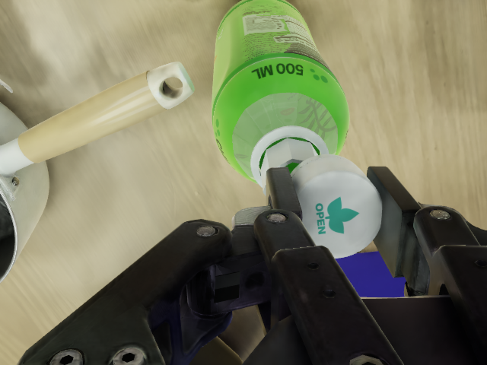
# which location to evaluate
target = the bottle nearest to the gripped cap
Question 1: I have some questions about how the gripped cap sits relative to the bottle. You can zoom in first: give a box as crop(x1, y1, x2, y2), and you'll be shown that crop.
crop(230, 130, 410, 310)
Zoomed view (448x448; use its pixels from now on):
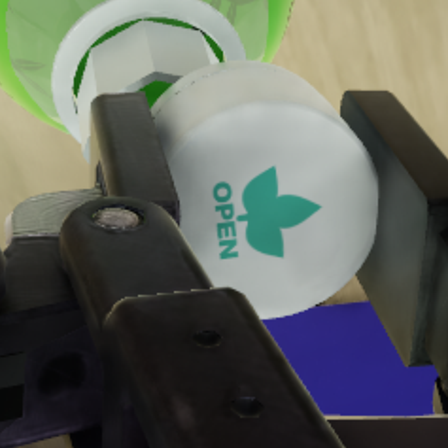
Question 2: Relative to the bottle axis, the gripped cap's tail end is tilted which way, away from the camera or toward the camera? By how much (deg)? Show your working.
If it were straight, the gripped cap would be seen about 34° from end-on
It's seen about 21° from end-on
Its tail end leans 34 - 21 = 13° toward the camera, so its leading end points away from the camera
Final answer: 13° toward
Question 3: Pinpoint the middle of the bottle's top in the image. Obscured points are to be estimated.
[163, 142]
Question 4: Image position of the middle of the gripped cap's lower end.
[237, 161]
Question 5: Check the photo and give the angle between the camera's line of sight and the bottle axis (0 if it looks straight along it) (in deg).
33
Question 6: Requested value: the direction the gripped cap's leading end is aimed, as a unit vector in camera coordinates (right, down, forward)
[-0.01, -0.30, 0.96]
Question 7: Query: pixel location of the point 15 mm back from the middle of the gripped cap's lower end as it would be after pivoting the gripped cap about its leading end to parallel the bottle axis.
[257, 223]
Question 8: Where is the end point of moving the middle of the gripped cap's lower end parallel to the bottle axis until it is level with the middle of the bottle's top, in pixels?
[225, 123]
